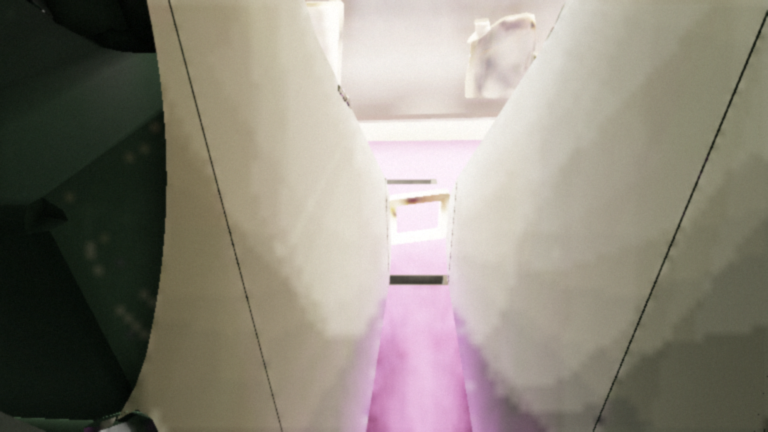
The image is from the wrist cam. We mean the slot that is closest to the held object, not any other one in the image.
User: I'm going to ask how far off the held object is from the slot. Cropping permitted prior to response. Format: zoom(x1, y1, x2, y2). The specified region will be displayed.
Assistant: zoom(340, 170, 480, 310)
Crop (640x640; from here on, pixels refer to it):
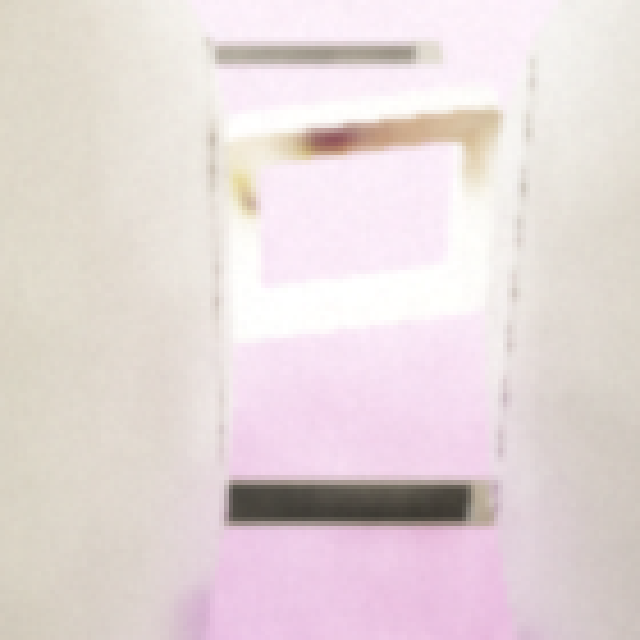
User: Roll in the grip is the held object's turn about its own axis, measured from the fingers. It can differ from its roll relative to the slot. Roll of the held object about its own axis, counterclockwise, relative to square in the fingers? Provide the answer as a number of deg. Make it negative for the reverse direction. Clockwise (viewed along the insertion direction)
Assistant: 13
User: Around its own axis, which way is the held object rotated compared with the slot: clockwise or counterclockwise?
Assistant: Counterclockwise
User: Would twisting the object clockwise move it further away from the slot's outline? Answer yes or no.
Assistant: No
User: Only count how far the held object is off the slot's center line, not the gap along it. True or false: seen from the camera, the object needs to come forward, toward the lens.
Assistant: True
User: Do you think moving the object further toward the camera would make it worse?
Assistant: No
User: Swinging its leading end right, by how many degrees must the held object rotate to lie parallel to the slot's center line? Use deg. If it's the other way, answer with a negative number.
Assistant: 1
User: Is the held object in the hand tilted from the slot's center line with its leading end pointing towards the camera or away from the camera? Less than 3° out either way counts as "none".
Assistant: Away
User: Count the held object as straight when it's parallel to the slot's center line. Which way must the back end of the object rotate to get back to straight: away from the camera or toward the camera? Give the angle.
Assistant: Away from the camera, 12°
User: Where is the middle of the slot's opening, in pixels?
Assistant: [320, 502]
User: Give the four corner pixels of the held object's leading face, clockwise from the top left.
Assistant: [217, 321], [483, 286], [491, 308], [223, 344]
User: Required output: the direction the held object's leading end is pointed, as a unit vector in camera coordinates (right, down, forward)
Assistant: [0.03, 0.74, 0.67]
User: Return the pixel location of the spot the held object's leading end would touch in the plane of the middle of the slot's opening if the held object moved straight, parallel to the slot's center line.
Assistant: [352, 435]
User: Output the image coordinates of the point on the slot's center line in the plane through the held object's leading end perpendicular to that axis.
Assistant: [321, 378]
